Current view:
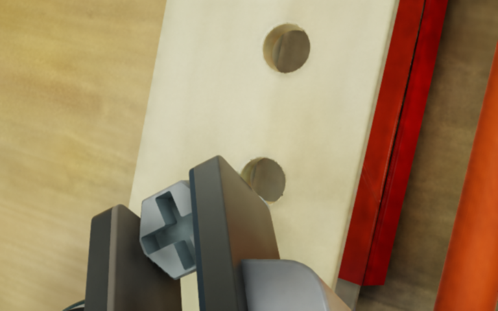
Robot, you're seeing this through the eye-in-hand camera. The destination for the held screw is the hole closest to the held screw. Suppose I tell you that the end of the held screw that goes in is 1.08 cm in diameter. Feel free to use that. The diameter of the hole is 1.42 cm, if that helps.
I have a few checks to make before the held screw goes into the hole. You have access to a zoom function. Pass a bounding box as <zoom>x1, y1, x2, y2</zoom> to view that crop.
<zoom>190, 150, 350, 310</zoom>
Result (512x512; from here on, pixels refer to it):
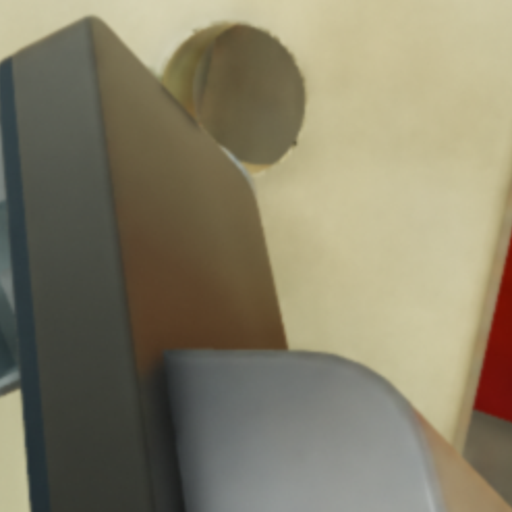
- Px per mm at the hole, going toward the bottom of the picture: 10.7
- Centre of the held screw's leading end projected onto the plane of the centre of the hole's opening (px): [245, 185]
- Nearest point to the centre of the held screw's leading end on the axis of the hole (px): [205, 106]
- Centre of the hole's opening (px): [230, 100]
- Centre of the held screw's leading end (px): [220, 195]

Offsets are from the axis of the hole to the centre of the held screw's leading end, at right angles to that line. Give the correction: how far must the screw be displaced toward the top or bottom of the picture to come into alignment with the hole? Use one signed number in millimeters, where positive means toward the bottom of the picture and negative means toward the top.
-8.0 mm

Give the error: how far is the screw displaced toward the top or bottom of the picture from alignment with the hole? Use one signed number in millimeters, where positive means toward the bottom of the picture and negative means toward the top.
+8.0 mm

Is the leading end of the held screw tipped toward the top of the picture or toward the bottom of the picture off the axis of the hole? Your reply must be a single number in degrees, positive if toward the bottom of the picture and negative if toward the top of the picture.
+3

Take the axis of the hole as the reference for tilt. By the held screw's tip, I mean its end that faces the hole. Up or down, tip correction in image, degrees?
Up 3°
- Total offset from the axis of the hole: 8.1 mm
